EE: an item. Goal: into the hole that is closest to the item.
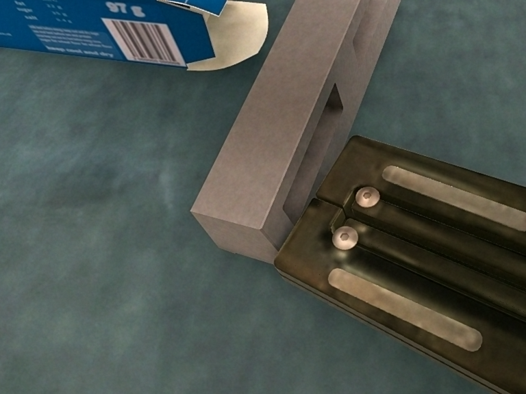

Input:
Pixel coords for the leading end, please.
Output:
(318, 205)
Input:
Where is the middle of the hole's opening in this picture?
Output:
(315, 153)
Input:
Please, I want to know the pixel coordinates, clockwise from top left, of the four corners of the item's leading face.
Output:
(352, 131), (358, 156), (283, 280), (269, 264)
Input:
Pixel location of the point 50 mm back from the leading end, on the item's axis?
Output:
(462, 266)
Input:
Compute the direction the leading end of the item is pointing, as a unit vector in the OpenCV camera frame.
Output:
[-0.79, -0.35, 0.51]
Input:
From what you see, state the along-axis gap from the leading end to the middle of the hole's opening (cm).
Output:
0.96 cm
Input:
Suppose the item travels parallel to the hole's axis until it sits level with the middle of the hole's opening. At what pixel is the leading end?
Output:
(293, 200)
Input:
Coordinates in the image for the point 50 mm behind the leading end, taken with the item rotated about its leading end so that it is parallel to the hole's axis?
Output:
(471, 239)
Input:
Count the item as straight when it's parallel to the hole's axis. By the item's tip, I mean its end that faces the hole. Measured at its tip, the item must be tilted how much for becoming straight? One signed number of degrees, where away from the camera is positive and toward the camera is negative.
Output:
-4°
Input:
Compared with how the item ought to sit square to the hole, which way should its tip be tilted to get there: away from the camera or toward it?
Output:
Toward it
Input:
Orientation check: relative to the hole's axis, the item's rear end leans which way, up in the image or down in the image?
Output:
Down
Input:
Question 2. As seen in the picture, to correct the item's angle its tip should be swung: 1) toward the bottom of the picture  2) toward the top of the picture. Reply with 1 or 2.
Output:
1
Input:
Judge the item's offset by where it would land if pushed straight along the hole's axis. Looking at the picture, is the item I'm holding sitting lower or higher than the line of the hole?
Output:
lower
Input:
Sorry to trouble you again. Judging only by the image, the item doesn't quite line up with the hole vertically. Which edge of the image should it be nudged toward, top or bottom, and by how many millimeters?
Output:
Top, 18.5 mm
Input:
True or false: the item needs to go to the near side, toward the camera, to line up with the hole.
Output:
False
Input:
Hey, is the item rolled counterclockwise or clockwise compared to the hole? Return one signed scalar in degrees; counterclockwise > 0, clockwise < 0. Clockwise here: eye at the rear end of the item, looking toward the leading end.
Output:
-1
